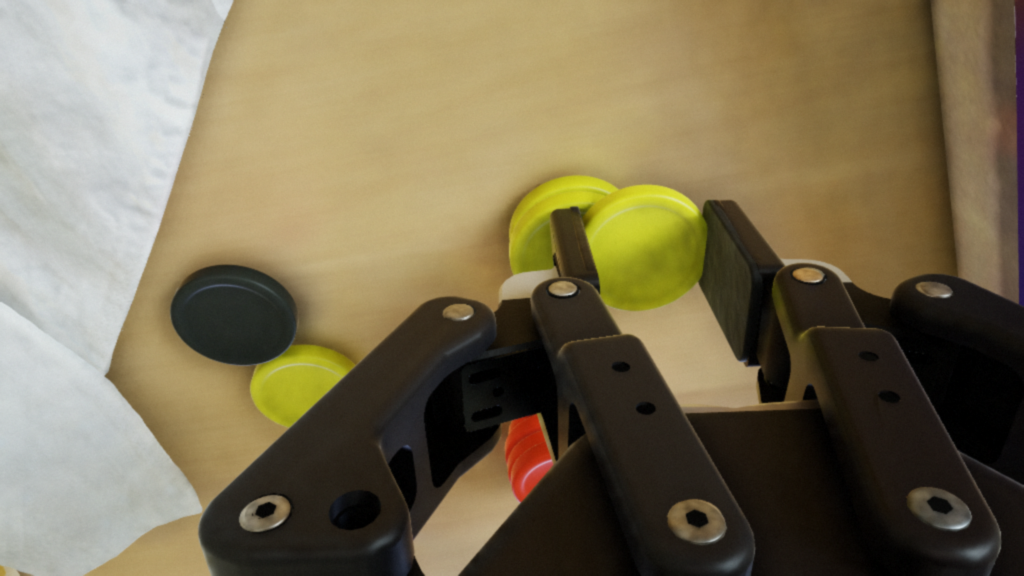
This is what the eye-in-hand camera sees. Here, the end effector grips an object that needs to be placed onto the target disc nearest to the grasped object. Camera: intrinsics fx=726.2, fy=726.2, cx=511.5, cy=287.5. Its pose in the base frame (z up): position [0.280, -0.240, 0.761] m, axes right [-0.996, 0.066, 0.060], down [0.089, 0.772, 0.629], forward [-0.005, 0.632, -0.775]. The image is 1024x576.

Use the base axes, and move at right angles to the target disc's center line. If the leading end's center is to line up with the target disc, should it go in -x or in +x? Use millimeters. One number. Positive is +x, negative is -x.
14.8
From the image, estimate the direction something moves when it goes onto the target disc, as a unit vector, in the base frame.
[0.00, 0.00, -1.00]
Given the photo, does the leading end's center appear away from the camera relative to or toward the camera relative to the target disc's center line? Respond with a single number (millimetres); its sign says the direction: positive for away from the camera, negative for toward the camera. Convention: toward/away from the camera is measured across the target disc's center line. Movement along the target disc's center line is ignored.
-0.3
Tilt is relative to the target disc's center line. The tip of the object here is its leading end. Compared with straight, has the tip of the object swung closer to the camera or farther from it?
farther
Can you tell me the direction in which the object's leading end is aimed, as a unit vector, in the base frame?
[-0.03, 0.11, -0.99]
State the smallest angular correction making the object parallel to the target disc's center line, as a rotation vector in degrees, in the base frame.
[-6, -2, 0]
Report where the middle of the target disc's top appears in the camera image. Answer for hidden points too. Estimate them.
[575, 258]
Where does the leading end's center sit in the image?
[638, 244]
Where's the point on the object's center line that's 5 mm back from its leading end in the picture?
[642, 255]
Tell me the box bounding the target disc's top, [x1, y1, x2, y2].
[510, 203, 641, 308]
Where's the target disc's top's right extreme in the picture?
[640, 240]
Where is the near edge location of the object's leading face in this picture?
[624, 185]
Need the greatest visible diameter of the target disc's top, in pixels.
131 px
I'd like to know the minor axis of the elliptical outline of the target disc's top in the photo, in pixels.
103 px
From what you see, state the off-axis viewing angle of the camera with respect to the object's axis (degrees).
31.6°
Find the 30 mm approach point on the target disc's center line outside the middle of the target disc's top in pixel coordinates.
[594, 343]
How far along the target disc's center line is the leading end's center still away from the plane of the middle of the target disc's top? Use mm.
1.8 mm
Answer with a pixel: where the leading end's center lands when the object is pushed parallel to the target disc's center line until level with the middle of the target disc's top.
[637, 240]
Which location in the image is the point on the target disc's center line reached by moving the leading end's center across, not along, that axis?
[576, 262]
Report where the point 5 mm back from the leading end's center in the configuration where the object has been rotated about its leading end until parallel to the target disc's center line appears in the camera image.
[642, 257]
